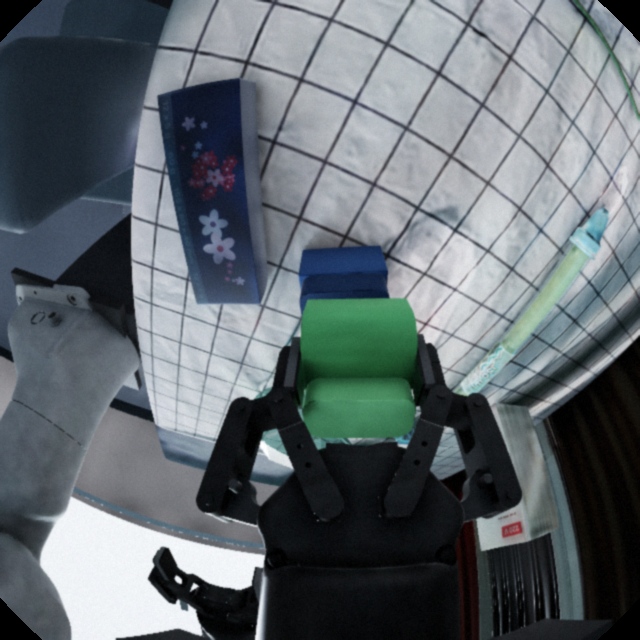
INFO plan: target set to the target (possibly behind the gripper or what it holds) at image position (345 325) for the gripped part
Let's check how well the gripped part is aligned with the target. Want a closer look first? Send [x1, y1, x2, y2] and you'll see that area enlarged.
[240, 220, 470, 450]
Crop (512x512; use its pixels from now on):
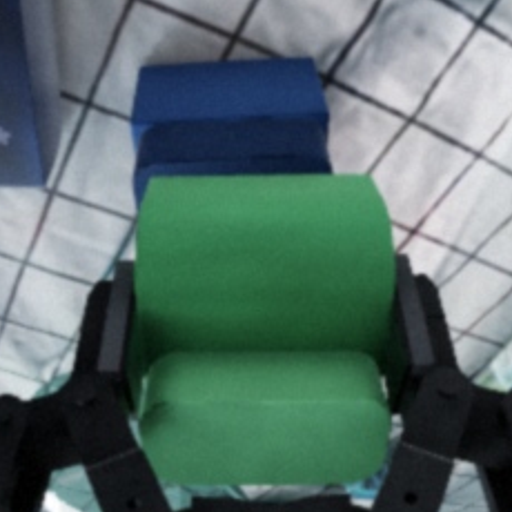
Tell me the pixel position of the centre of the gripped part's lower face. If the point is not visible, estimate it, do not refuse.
(261, 273)
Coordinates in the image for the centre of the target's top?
(235, 234)
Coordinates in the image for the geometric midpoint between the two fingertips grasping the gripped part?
(262, 283)
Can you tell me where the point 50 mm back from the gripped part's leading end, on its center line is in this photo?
(266, 377)
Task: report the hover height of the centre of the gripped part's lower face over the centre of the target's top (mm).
16 mm
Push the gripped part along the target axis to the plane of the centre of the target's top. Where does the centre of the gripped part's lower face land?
(258, 236)
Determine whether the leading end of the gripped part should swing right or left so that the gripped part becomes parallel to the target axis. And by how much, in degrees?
Left, 1 degree
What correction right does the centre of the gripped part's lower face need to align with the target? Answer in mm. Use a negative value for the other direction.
-7
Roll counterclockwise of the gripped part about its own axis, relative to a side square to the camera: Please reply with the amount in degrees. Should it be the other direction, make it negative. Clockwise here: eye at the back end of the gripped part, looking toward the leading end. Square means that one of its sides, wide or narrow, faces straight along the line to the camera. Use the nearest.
-3
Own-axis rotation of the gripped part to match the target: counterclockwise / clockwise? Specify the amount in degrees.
Counterclockwise, 1 degree
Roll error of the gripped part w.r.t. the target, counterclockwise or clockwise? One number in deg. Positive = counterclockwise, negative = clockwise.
-1
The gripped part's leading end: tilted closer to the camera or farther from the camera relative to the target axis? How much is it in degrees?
Farther, 18 degrees
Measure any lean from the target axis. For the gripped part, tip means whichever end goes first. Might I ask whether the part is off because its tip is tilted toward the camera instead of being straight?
No
